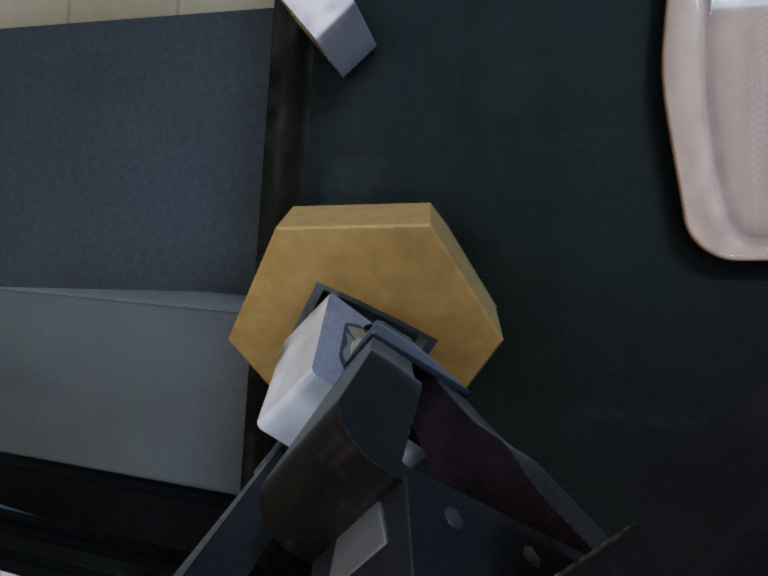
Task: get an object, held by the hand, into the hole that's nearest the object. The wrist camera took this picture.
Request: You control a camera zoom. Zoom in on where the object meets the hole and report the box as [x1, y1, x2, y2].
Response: [190, 210, 460, 480]
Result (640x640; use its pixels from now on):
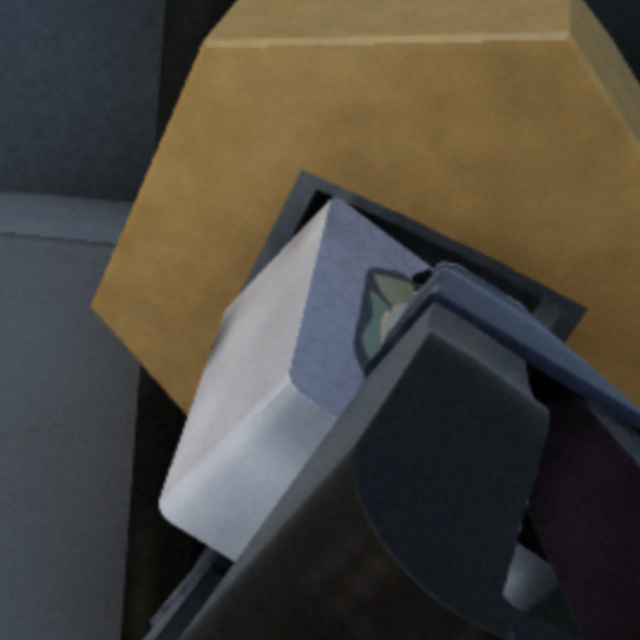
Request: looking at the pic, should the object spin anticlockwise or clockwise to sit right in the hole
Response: anticlockwise
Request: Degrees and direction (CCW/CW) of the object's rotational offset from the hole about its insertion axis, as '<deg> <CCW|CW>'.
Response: 15 CW
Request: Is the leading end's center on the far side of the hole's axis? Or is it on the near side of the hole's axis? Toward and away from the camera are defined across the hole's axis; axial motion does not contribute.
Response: near side
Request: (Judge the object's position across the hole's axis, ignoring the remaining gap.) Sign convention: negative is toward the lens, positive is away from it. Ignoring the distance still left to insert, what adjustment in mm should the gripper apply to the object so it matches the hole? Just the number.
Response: 7
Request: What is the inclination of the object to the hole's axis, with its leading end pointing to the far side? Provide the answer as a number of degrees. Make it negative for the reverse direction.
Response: 0
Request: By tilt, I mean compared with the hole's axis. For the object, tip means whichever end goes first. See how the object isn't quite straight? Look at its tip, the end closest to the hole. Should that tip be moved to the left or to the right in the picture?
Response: Right
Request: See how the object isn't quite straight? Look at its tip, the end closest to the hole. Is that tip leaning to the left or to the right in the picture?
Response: Left
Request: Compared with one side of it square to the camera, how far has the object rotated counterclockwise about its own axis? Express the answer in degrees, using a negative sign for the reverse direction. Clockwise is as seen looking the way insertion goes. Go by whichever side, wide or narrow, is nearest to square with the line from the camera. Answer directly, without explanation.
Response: -35
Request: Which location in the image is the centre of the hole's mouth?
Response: (406, 309)
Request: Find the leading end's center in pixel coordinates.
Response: (394, 332)
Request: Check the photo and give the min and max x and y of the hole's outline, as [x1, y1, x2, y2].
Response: [253, 186, 565, 422]
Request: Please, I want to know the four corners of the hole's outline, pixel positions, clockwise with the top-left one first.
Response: (317, 186), (565, 306), (488, 422), (253, 312)
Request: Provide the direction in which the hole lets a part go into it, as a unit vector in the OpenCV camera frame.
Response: [0.09, -0.45, 0.89]
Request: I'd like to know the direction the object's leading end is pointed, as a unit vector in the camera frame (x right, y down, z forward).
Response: [0.02, -0.47, 0.88]
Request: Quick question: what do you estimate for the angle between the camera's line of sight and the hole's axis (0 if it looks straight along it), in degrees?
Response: 34
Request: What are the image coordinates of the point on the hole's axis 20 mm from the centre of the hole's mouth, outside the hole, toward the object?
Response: (387, 395)
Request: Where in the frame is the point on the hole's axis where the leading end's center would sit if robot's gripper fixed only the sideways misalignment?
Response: (390, 380)
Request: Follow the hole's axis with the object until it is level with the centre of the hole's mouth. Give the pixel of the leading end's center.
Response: (410, 264)
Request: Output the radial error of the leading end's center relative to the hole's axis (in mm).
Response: 8
